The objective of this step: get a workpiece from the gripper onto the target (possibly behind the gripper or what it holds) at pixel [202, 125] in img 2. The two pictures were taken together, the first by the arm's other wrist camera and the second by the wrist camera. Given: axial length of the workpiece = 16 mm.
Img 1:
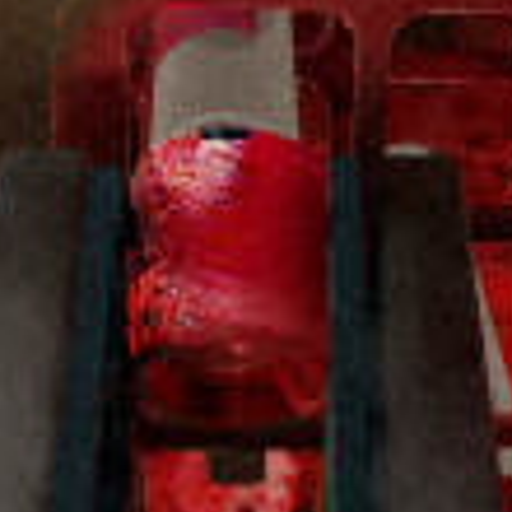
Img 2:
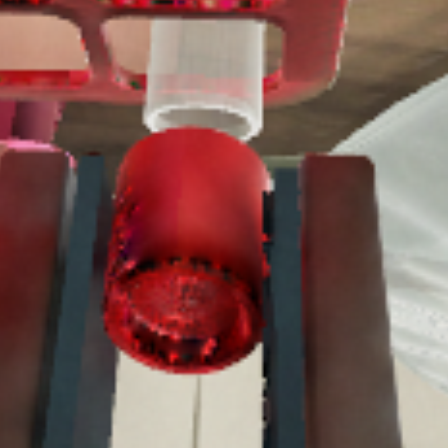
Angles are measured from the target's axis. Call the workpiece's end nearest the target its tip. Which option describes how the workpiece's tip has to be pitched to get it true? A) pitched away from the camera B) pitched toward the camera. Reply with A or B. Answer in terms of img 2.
B
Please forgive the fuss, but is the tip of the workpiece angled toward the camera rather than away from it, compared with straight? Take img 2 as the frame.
No
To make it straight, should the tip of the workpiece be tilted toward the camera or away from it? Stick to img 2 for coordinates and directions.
The tip should be tilted 28° toward the camera.
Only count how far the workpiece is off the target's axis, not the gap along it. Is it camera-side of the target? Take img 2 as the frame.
No.
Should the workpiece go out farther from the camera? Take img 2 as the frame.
No
